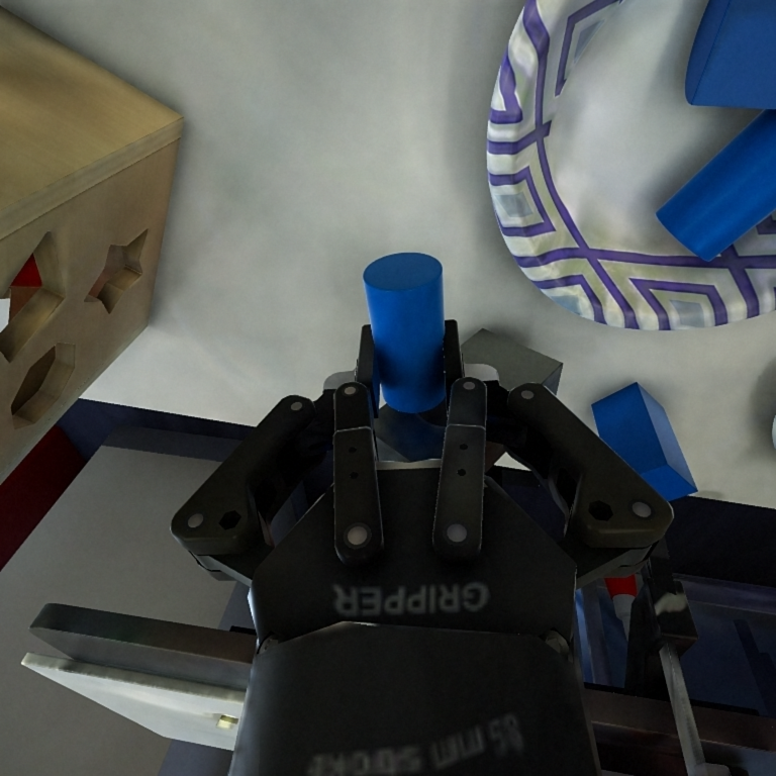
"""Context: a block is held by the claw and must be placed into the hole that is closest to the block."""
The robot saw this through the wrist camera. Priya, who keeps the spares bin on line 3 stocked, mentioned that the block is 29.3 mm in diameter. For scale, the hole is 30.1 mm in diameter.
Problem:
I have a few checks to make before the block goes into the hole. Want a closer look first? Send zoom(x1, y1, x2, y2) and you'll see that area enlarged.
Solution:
zoom(260, 210, 550, 500)
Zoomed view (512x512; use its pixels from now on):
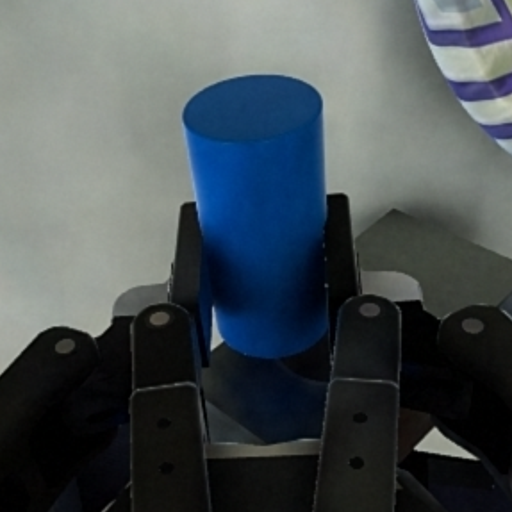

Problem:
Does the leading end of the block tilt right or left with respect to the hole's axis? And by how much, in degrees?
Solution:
right, 1°

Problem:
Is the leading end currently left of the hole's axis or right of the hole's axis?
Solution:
left

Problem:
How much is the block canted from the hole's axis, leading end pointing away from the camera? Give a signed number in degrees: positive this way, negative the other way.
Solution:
-1

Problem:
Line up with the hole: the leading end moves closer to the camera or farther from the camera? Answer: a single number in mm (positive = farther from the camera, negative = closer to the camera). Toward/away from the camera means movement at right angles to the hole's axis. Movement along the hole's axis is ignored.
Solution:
1

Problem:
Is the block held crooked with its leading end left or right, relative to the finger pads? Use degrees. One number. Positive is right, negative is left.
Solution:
1
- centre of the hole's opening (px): (331,339)
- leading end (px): (273,318)
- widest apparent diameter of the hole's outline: 114 px
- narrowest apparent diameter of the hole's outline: 81 px
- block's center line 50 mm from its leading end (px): (255,148)
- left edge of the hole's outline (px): (274,342)
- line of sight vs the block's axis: 47°
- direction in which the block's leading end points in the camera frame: [0.11, 0.74, 0.67]
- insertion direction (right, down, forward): [0.10, 0.72, 0.68]
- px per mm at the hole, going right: 3.8

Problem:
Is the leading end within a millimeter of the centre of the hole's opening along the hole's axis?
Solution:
no
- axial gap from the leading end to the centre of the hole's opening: 10 mm
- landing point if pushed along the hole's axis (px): (275,344)
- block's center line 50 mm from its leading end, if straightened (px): (260,149)
